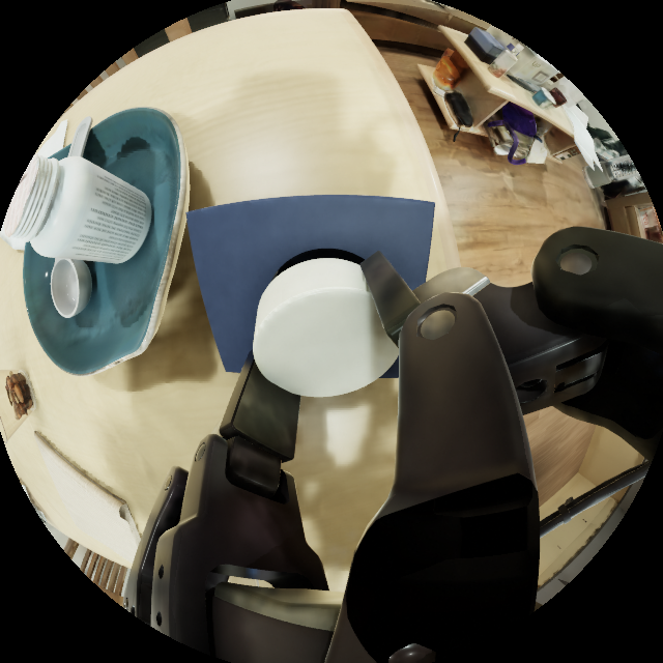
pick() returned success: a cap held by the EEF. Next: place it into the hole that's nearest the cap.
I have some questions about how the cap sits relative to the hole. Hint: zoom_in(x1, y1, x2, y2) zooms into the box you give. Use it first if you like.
zoom_in(220, 200, 450, 430)
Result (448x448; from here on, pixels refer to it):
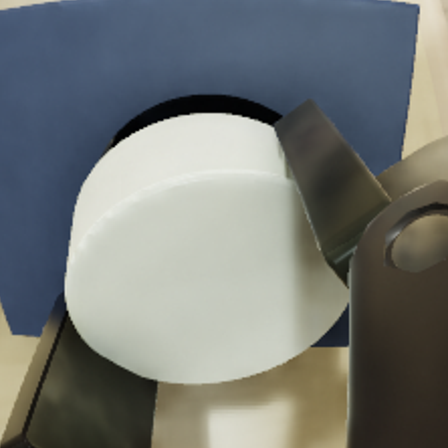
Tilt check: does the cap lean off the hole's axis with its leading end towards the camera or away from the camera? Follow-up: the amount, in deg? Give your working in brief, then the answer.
Leading end at (203, 231)
10 mm back along its center line: (211, 271)
If it were straight, that would be at (198, 263)
The difference has a component of 6.5 px away from the camera
At about 5.33 px/mm, that's 6.5 / 5.33 = 1.2 mm
Its tail end leans asin(1.2 / 10) = 7° that way, so its leading end points towards the camera
Answer: 7° towards
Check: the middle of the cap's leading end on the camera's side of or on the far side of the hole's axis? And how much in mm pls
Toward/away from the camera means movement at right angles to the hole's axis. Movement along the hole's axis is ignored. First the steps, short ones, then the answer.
Leading end at (203, 231), hole at (210, 215)
Gap along the axis ≈ 6.1 mm
Pushed straight in, it lands at (205, 214)
Its miss has a component of 0.7 px towards the camera
Scale that way ≈ 4.81 px/mm
Offset = 0.7 / 4.81 = 0.1 mm
Answer: 0.1 mm to the camera's side
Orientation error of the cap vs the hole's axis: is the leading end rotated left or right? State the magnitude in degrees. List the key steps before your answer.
Leading end at (203, 231)
10 mm back along its center line: (211, 271)
If it were straight, that would be at (198, 263)
The difference has a component of 13.2 px right
At about 6.48 px/mm, that's 13.2 / 6.48 = 2.0 mm
Its tail end leans asin(2.0 / 10) = 12° that way, so its leading end points left
Answer: 12° left
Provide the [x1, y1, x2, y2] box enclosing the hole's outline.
[91, 94, 333, 311]
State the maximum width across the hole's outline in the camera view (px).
244
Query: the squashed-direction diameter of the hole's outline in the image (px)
216
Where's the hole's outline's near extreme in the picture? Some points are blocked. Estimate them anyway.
(227, 95)
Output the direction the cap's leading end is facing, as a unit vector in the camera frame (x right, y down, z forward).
[-0.14, -0.66, 0.74]
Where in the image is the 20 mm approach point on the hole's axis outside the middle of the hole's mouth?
(202, 280)
